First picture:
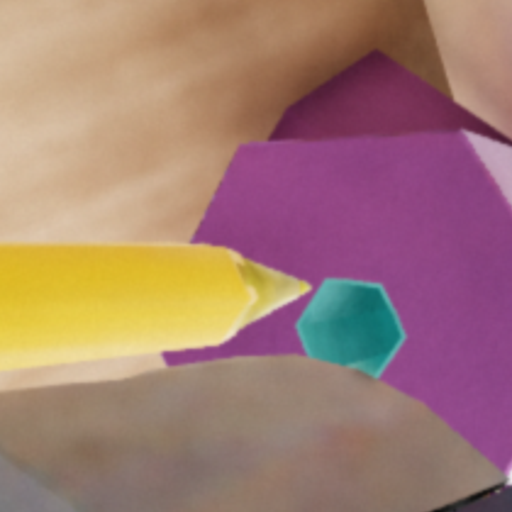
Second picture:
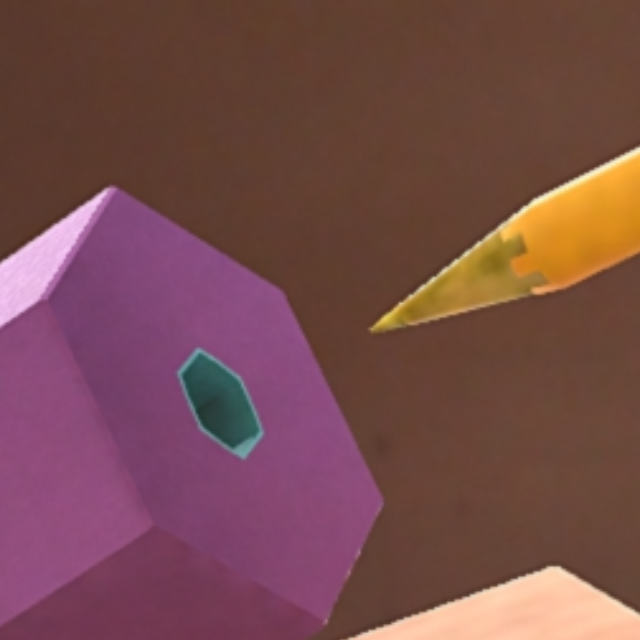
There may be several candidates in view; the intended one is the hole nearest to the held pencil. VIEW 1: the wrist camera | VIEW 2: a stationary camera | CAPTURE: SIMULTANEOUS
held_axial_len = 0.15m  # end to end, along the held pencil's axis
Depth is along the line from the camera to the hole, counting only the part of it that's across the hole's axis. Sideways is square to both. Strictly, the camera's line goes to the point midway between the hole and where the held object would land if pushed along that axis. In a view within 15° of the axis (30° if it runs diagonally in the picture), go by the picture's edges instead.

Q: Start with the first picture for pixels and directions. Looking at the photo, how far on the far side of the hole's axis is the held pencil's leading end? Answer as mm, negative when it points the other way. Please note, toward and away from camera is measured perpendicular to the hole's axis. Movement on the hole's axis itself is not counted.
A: -3.0
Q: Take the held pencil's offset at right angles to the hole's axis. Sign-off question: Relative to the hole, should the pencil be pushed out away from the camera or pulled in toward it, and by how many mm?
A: Out away from the camera, 3.0 mm
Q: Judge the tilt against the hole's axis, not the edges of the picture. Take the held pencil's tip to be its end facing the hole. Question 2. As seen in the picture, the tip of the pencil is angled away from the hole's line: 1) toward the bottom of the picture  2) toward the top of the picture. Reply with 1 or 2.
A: 1
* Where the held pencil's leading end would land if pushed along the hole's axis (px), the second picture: (209, 437)
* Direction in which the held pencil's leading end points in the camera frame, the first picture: [0.60, 0.01, 0.80]
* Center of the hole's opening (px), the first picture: (349, 331)
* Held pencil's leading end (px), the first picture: (309, 287)
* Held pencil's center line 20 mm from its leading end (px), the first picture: (189, 293)
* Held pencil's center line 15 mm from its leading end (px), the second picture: (512, 261)
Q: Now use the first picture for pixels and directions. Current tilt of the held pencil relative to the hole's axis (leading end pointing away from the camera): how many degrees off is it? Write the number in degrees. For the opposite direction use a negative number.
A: -8
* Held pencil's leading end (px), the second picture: (371, 331)
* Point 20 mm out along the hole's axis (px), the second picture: (381, 297)
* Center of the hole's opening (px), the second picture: (220, 403)
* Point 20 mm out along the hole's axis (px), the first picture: (286, 345)
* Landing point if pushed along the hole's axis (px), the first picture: (369, 280)
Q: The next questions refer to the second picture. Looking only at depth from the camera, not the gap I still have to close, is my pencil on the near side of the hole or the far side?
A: It's on the near side.
